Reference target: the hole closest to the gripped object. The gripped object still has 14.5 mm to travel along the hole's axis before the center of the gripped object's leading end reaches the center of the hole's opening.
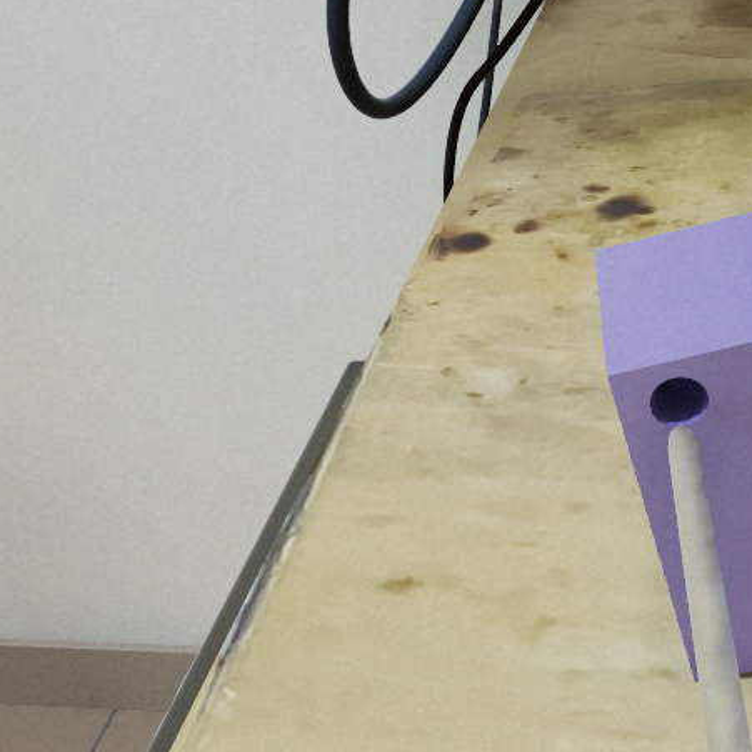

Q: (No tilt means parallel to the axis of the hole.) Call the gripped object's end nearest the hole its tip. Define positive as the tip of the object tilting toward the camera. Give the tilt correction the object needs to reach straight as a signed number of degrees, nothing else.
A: 12
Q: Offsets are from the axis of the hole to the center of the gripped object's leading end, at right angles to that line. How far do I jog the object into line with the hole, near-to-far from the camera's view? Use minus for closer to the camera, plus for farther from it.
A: +5 mm
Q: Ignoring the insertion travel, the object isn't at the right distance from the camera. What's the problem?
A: It's too close to the camera.
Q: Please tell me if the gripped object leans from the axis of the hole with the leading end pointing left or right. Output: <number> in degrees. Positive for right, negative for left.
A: 0
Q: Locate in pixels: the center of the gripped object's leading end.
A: (680, 428)
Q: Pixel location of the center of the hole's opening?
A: (679, 402)
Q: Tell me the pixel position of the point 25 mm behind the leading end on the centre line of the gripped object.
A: (690, 495)
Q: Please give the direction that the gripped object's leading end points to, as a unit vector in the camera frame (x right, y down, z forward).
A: [0.03, -0.37, 0.93]
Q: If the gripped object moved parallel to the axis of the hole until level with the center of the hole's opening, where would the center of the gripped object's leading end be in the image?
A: (671, 379)
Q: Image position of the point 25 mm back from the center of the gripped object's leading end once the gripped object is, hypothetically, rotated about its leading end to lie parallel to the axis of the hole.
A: (696, 527)
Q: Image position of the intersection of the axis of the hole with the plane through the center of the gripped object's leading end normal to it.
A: (687, 452)
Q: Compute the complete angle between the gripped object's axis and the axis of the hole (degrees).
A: 12
